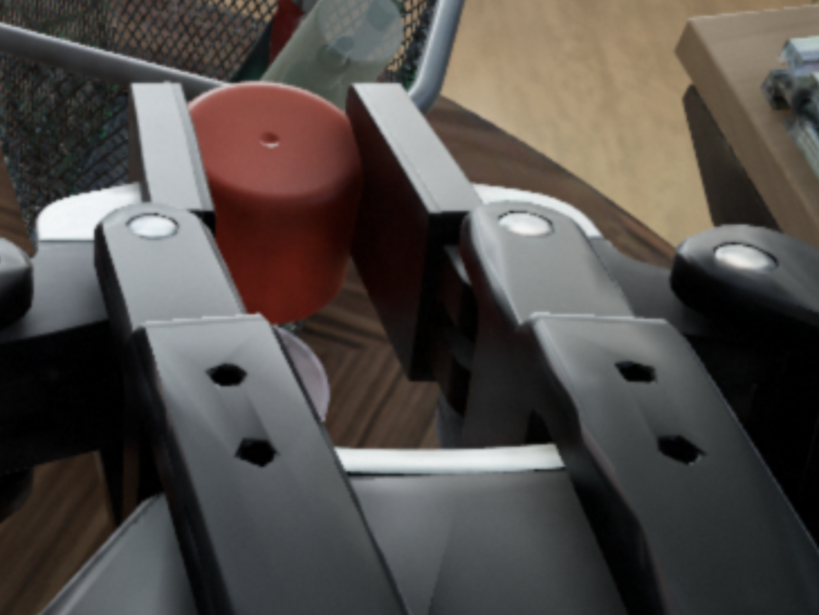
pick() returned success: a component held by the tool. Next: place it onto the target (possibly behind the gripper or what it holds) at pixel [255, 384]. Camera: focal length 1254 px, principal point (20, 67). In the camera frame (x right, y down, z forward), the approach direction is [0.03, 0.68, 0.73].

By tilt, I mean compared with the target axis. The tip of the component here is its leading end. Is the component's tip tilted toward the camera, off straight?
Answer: Yes.
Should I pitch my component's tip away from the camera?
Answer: Yes.
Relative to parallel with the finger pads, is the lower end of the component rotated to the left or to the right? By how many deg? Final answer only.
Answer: 1° left
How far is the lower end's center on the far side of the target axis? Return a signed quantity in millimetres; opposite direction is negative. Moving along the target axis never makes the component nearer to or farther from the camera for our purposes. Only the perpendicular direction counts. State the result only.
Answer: 0.4
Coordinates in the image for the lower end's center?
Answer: (251, 253)
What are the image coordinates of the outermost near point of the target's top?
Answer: (242, 451)
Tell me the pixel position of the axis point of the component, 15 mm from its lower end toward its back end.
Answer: (263, 175)
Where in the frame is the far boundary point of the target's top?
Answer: (266, 323)
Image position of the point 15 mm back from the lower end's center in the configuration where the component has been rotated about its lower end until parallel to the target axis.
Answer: (263, 188)
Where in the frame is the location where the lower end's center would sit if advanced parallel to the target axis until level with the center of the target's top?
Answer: (229, 375)
